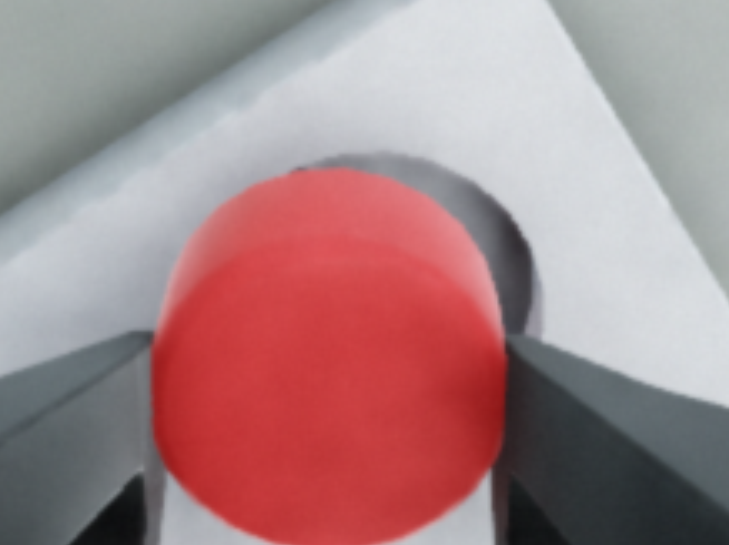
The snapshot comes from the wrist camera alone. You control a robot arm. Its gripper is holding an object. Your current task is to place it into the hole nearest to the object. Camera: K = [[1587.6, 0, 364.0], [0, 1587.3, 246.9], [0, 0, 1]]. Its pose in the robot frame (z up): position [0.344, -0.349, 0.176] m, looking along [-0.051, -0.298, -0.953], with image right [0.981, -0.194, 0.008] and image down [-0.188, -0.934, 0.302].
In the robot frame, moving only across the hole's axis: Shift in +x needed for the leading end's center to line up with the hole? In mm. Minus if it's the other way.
3

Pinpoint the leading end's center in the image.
(331, 324)

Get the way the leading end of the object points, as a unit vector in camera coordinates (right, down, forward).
[0.00, -0.40, 0.91]

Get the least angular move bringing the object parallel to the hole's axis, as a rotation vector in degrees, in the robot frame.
[-6, 2, 0]

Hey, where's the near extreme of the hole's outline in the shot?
(373, 150)

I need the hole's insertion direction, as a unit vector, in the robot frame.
[0.00, 0.00, -1.00]

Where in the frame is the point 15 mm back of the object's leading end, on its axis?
(328, 406)

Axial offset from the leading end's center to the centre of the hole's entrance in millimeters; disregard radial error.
11 mm

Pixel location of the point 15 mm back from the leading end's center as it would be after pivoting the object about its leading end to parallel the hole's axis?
(329, 388)

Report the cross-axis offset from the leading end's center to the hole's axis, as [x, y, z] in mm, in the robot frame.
[3.2, -4.2, 0.0]

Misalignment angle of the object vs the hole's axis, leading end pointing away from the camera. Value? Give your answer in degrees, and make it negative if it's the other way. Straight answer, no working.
-6

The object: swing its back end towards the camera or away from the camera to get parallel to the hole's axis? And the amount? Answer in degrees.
towards, 6 degrees

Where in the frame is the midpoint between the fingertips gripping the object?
(329, 401)

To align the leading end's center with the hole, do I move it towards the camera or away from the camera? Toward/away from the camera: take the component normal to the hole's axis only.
away

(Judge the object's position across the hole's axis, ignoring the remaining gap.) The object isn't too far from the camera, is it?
No, it isn't.

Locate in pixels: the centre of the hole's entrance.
(373, 317)

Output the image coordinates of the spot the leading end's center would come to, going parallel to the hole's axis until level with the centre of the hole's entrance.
(332, 284)

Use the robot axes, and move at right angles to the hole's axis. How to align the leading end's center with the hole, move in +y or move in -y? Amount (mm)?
-y, 4 mm
